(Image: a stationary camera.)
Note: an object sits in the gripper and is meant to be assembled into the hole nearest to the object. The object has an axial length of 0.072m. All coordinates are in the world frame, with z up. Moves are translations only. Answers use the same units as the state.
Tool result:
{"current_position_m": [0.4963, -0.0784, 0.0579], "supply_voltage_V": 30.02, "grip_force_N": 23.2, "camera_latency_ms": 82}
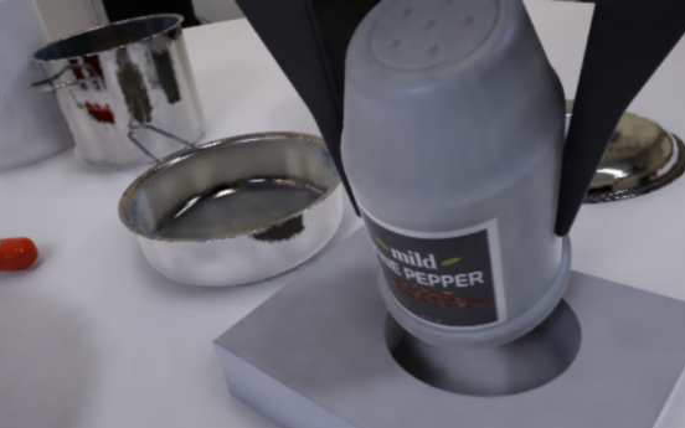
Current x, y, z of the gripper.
[0.4963, -0.0784, 0.0579]
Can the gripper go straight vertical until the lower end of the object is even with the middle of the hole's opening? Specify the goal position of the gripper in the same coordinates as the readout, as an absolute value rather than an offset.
[0.4963, -0.0784, 0.0455]
